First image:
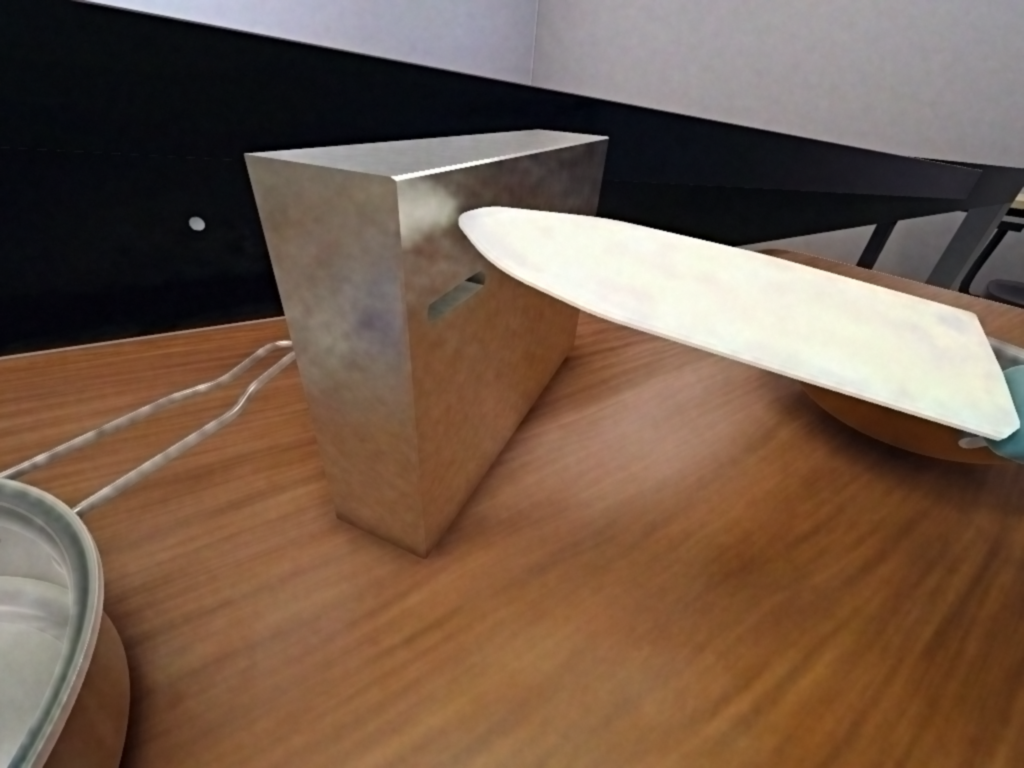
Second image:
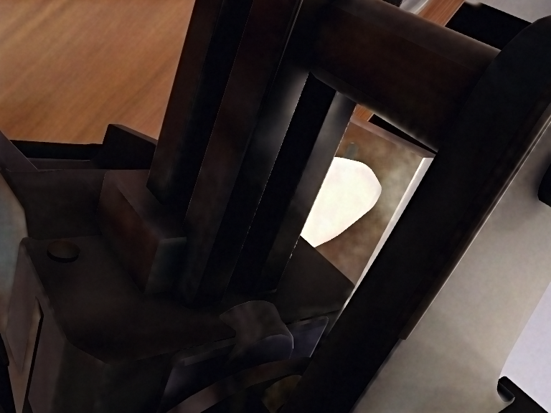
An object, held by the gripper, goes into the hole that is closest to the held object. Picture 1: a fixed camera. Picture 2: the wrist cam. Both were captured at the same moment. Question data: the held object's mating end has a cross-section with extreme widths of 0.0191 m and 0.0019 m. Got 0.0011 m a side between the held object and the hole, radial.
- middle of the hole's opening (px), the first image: [459, 294]
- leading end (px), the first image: [460, 217]
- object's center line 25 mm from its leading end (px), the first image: [606, 265]
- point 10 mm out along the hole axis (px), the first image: [508, 306]
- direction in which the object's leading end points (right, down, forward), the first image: [-0.93, -0.34, 0.10]
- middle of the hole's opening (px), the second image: [341, 173]
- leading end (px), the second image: [379, 190]
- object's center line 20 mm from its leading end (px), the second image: [343, 196]
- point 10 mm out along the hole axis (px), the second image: [328, 174]
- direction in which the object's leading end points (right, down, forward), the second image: [0.66, -0.11, 0.75]
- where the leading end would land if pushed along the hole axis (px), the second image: [380, 190]
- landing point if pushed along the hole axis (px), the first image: [454, 216]

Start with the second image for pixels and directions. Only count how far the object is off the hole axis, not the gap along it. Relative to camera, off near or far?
Near

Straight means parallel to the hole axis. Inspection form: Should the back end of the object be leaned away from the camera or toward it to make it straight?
The back end should be leaned 12° toward the camera.

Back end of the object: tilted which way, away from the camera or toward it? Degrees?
Away from the camera, 12°

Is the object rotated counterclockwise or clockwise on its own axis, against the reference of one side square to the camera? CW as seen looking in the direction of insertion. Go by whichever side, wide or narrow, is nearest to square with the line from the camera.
clockwise

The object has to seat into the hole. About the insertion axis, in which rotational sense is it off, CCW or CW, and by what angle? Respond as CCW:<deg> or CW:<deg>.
CCW:18

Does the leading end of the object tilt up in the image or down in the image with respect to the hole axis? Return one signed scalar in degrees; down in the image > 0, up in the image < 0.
-1

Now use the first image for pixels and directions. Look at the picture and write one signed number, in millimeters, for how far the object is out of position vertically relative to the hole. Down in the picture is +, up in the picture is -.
-12.6 mm
